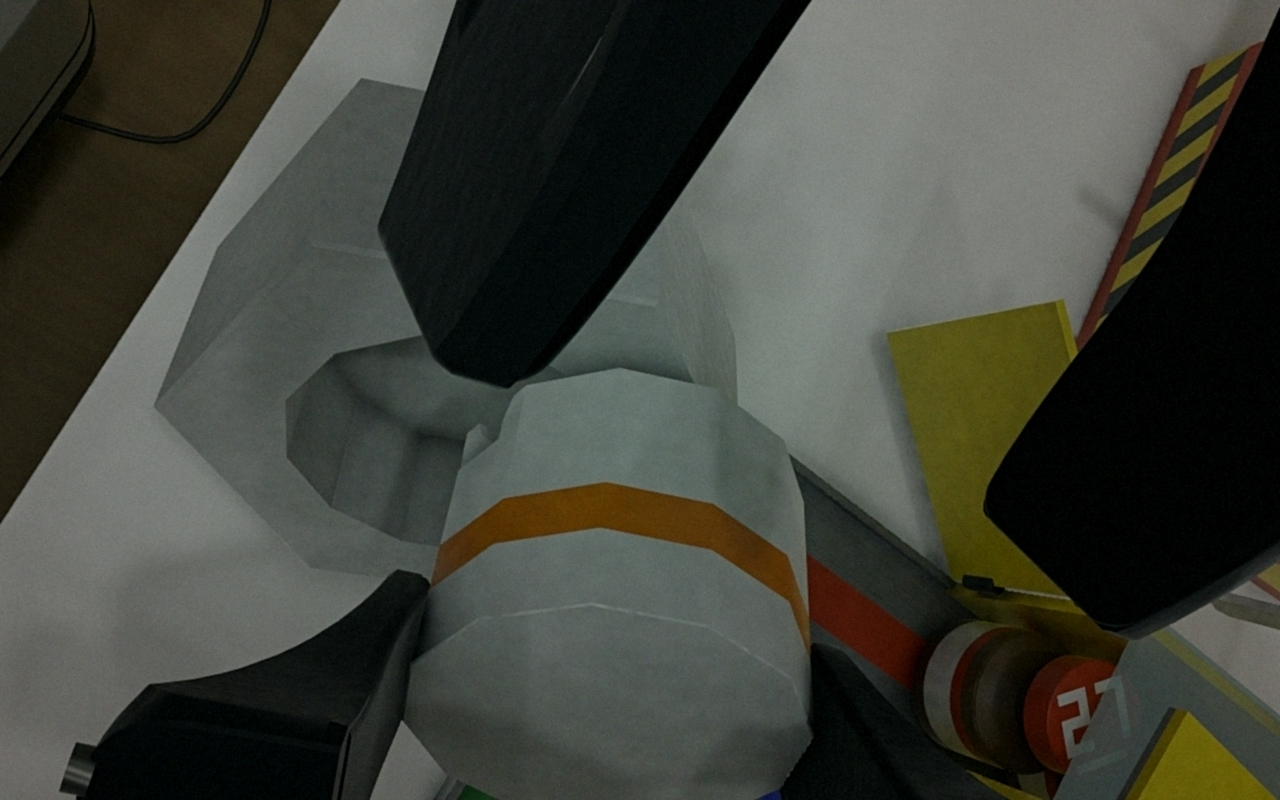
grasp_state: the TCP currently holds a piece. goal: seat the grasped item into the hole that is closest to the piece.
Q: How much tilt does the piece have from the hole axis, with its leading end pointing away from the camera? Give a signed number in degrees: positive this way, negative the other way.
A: 5
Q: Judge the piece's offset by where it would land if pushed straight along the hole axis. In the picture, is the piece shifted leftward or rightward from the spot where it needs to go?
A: It's shifted rightward.
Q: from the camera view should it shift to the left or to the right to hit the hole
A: to the left
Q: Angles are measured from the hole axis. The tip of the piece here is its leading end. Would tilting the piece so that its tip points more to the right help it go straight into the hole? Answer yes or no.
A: no
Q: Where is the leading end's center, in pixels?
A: (628, 496)
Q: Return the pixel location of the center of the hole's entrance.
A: (457, 456)
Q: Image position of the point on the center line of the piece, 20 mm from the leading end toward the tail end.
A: (619, 583)
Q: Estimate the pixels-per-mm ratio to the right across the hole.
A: 5.3
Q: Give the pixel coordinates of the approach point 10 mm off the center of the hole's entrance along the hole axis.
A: (450, 498)
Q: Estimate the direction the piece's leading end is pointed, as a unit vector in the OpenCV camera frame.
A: [0.07, -0.69, 0.72]
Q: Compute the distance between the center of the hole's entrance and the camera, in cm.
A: 22.0 cm
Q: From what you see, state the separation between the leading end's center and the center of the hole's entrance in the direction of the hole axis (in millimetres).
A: 8
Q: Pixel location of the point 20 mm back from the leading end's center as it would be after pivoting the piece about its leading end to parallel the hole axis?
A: (624, 589)
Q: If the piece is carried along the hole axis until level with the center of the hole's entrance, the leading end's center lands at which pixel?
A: (629, 464)
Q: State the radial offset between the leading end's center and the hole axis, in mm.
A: 33
